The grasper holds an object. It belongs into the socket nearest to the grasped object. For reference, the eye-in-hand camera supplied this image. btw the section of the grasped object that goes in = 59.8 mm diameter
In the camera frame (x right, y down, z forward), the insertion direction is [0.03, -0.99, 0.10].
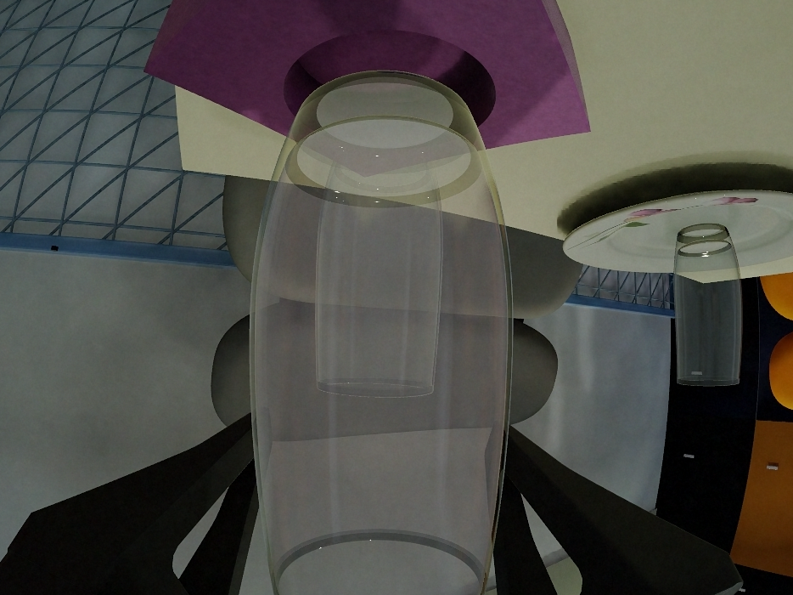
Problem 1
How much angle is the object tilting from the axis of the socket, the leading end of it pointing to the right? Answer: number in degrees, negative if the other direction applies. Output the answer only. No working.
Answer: -1
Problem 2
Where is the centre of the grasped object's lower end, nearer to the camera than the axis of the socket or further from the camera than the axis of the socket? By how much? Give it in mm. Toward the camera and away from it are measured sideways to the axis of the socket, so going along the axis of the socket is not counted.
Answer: Further, 3.9 mm
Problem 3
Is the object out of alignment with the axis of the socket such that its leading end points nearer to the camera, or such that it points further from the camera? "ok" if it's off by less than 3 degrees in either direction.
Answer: ok
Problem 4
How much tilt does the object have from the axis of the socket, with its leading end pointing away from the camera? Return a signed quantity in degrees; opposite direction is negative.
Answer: 0
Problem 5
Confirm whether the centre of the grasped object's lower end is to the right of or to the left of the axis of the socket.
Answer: Left
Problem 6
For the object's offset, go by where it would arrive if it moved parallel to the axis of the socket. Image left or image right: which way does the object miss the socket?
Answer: Image left
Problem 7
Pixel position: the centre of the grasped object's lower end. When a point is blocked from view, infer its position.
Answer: (384, 117)
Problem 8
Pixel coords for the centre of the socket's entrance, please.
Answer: (389, 101)
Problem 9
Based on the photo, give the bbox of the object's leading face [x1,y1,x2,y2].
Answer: [301, 66, 467, 154]
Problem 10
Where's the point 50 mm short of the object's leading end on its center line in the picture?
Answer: (382, 284)
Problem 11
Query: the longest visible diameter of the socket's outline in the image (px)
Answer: 213 px
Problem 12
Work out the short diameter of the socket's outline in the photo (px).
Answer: 118 px
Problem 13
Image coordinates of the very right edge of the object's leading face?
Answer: (466, 121)
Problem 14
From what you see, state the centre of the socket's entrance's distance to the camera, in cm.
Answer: 12.1 cm
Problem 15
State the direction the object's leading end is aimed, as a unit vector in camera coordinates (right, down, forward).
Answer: [0.01, -0.99, 0.10]
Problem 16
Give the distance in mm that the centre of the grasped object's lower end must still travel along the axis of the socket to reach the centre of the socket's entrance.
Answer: 3.3 mm
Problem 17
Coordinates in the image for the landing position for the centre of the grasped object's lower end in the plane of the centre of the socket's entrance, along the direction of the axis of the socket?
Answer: (385, 108)
